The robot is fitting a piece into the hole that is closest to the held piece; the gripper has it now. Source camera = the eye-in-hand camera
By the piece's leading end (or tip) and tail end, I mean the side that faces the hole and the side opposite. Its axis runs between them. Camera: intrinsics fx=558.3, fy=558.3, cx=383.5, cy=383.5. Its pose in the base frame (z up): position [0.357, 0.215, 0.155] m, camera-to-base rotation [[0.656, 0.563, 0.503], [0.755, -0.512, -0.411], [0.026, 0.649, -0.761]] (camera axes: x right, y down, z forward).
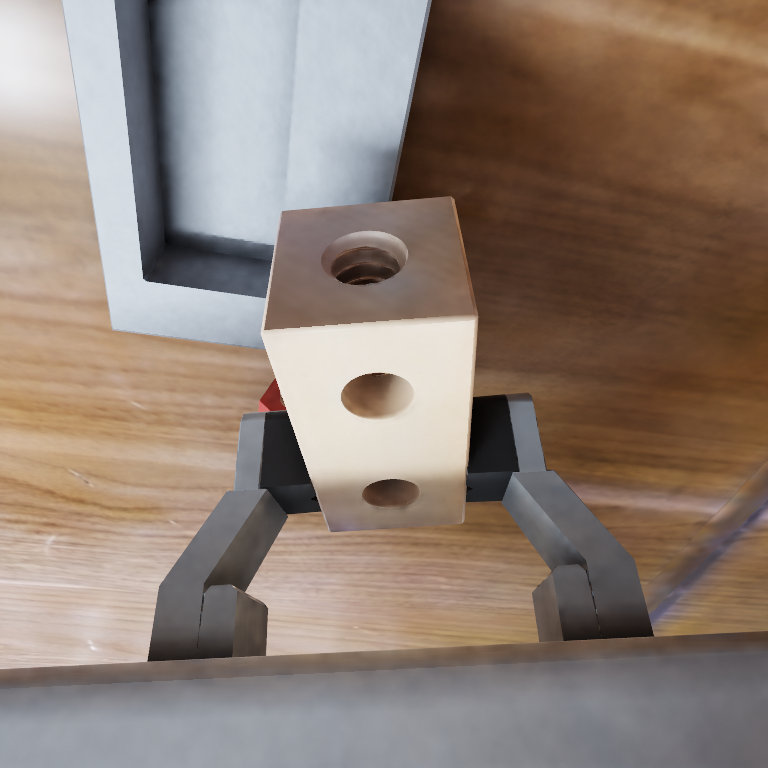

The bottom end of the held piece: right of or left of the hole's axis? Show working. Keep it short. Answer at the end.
Leading end at [380, 331], hole at [209, 155]
Gap along the axis ≈ 16.5 mm
Pushed straight in, it lands at [379, 290]
Its miss has a component of 191.3 px right
Scale that way ≈ 4.77 px/mm
Offset = 191.3 / 4.77 = 40.1 mm
So: right
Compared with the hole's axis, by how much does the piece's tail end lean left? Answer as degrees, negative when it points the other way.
-3
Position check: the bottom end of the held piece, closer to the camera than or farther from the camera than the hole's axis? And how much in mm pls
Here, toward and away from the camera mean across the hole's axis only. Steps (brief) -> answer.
Leading end at [380, 331], hole at [209, 155]
Gap along the axis ≈ 16.5 mm
Pushed straight in, it lands at [379, 290]
Its miss has a component of 89.8 px farther from the camera
Scale that way ≈ 4.34 px/mm
Offset = 89.8 / 4.34 = 20.7 mm
So: farther, 20.7 mm
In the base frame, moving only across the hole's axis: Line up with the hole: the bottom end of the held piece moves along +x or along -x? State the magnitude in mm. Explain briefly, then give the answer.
Move right ≈ -40.1 mm, along [0.84, 0.55, 0.00]
Move farther from the camera ≈ -20.7 mm, along [0.55, -0.84, 0.00]
x: -40.1 × 0.84 + -20.7 × 0.55 = -45.1 mm
So: -x, 45.1 mm
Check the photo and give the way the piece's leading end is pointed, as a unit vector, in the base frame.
[-0.12, 0.10, -0.99]
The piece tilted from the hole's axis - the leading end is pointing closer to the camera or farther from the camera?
closer
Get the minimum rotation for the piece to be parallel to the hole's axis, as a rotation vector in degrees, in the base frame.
[-6, -7, 0]
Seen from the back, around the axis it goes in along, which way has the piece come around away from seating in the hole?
Counterclockwise
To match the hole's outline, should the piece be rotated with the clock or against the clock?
with
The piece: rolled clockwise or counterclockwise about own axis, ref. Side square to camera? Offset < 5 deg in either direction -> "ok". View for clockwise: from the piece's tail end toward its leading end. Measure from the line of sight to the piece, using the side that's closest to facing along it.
ok
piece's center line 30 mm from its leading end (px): [385, 451]
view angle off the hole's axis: 23 deg
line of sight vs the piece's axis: 44 deg
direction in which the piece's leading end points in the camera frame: [-0.03, -0.76, 0.65]
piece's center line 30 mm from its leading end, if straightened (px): [384, 433]
